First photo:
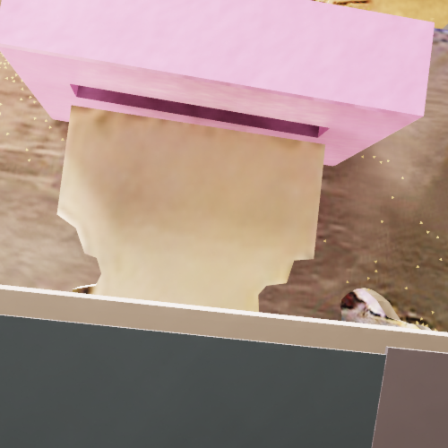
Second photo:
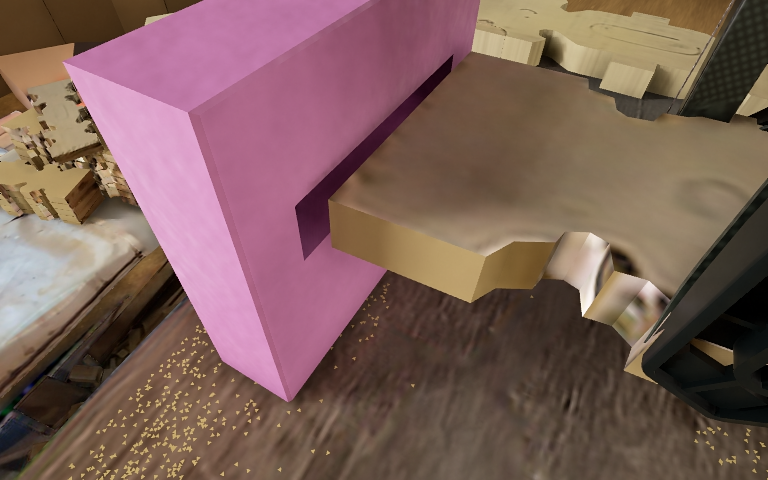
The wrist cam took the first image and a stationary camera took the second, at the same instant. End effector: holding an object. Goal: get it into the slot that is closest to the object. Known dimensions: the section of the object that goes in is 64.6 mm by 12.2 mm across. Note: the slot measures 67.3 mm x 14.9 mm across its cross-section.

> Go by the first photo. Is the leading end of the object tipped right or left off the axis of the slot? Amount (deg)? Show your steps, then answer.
Leading end at (198, 128)
30 mm back along its center line: (181, 243)
If it were straight, that would be at (179, 243)
The difference has a component of 1.7 px right
At about 3.97 px/mm, that's 1.7 / 3.97 = 0.4 mm
Its rear end leans asin(0.4 / 30) = 1° that way, so its leading end points left
=> 1° left
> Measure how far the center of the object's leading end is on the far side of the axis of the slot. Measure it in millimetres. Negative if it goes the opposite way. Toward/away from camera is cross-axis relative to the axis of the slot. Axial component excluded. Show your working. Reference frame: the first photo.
The first photo: leading end at (198, 128), slot at (199, 112)
The second photo: leading end at (411, 133), slot at (389, 142)
Let g be the gap along the axis, d the offset away from the first photo's camera, and s the offset to the right in the first photo
s ≈ 0.4 mm
In the first photo it looks 4.1 mm out along the axis: 0.98 g + 0.21 d = 4.1
In the second photo it looks -3.4 mm across the axis (down is positive): 0.76 d - 0.65 s = -3.4
Solving: g = 5.1 mm, d = -4.1 mm
=> -4.1
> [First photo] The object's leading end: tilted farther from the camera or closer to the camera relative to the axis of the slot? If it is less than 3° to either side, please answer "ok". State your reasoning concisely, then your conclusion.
If it were straight, the object would be seen about 79° from end-on
It's seen about 78° from end-on
Its rear end leans 79 - 78 = 1° closer to the camera, so its leading end points farther from the camera
=> ok
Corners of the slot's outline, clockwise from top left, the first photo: (69, 83), (330, 128), (317, 137), (76, 97)
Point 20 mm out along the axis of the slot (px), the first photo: (187, 186)
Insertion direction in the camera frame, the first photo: [0.15, -0.98, 0.14]
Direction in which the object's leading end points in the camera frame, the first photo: [0.14, -0.98, 0.16]
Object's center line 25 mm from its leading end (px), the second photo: (521, 170)
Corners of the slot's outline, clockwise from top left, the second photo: (294, 206), (453, 53), (446, 104), (304, 261)
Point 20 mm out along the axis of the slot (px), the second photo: (470, 172)
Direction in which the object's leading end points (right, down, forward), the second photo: [-0.87, -0.37, 0.32]
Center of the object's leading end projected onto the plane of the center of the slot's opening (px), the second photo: (390, 126)
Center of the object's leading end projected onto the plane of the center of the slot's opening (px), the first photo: (201, 109)
